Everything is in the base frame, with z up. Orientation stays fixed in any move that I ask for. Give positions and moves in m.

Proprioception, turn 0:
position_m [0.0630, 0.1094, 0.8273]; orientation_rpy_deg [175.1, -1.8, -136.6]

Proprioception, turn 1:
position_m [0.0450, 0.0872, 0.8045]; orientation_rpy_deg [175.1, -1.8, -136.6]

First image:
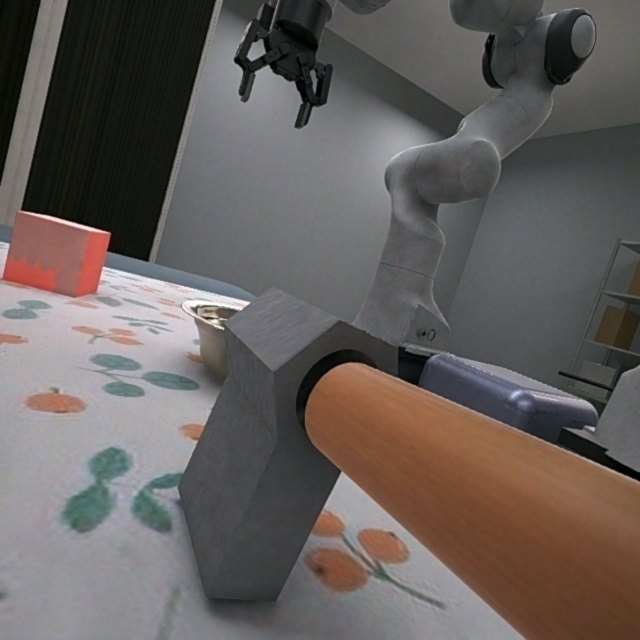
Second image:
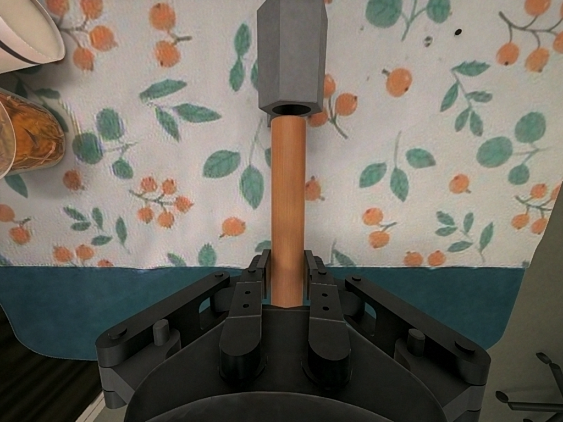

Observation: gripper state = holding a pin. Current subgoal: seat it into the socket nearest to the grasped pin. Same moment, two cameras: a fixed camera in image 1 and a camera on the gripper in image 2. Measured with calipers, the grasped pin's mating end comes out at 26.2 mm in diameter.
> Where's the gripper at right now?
[0.0450, 0.0872, 0.8045]
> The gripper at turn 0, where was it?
[0.0630, 0.1094, 0.8273]
